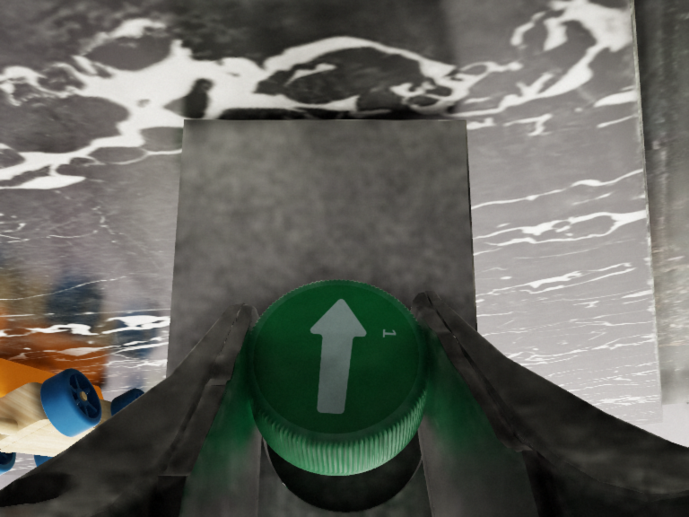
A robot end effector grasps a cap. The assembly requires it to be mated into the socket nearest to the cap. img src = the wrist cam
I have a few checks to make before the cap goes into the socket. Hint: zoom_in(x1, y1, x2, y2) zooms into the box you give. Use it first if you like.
zoom_in(170, 137, 550, 517)
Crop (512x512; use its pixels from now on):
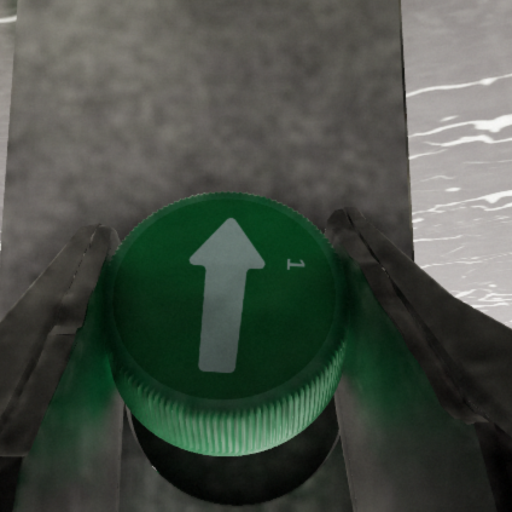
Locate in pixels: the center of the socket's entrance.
(236, 388)
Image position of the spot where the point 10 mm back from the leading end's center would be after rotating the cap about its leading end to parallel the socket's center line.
(227, 326)
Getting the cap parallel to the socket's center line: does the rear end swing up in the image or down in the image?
Down
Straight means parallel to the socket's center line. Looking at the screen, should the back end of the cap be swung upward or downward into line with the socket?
downward
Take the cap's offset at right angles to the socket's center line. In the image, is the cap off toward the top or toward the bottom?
Top
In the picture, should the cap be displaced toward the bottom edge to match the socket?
Yes
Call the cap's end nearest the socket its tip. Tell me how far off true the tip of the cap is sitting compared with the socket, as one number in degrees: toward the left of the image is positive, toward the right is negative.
-1.7°
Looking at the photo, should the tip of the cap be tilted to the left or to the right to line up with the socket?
To the left.
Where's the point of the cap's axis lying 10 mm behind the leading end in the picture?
(224, 305)
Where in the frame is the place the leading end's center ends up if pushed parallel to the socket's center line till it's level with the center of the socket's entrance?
(227, 366)
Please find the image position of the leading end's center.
(227, 340)
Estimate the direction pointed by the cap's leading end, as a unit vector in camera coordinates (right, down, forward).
[0.02, 0.56, 0.83]
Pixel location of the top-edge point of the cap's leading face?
(228, 237)
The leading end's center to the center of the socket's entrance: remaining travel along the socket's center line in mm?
Unclear when looking along the axis: roughly 17 to 34 mm. A look from the side would settle it.
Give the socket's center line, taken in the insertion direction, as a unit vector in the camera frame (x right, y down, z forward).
[0.00, 0.32, 0.95]
